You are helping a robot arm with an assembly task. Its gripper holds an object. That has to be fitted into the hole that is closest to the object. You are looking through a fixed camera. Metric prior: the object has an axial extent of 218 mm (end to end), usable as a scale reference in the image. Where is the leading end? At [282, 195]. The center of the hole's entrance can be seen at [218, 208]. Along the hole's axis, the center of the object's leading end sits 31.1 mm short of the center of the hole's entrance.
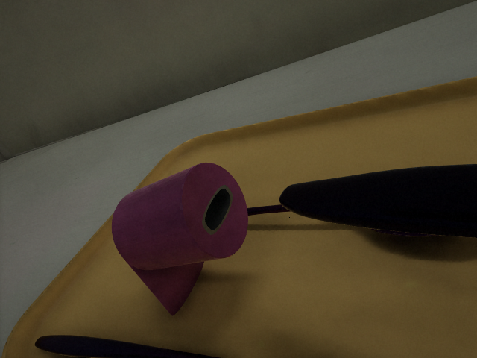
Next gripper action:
Tilt the object's back end 12 degrees toward the top of the picture and 16 degrees further from the camera, pivoting on its leading end. Shift the object 1.7 mm toward the top of the picture and 5.0 mm further from the camera. Then guide it straight in.

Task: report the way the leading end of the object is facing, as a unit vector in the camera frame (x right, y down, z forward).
[-0.62, 0.03, 0.79]

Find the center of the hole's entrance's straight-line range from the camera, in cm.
12.4 cm

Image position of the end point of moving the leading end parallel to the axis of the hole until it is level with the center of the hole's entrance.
[211, 215]

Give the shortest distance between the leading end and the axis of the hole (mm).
5.3 mm

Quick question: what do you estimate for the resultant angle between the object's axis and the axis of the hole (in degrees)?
20 degrees
